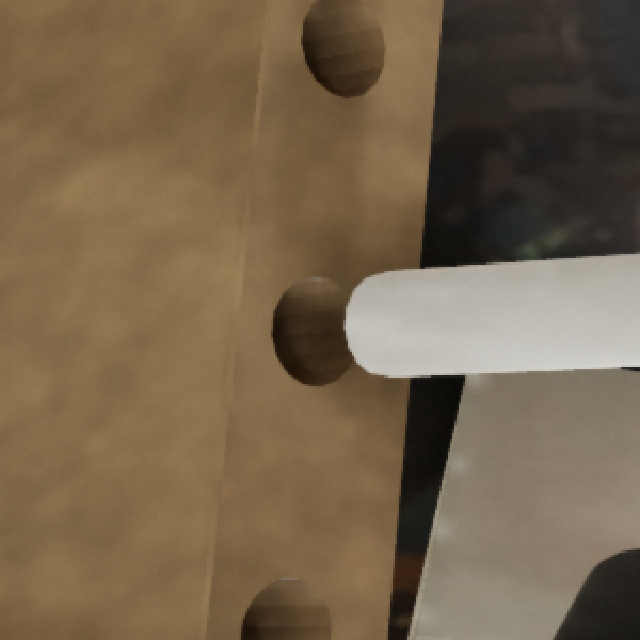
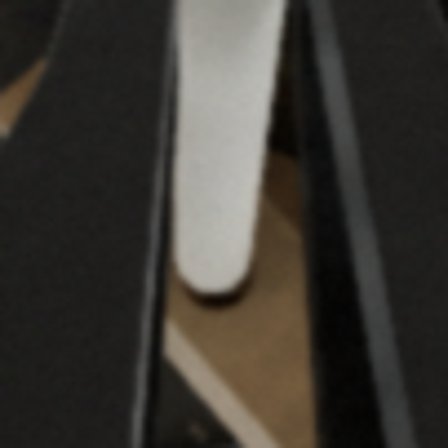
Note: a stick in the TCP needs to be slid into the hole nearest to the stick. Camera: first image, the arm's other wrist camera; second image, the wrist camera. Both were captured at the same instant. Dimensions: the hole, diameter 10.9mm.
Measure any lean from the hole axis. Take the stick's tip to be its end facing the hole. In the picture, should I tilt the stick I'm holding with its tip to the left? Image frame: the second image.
No
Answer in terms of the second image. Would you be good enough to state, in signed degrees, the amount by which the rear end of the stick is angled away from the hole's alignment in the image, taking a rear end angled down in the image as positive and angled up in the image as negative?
-2.3°
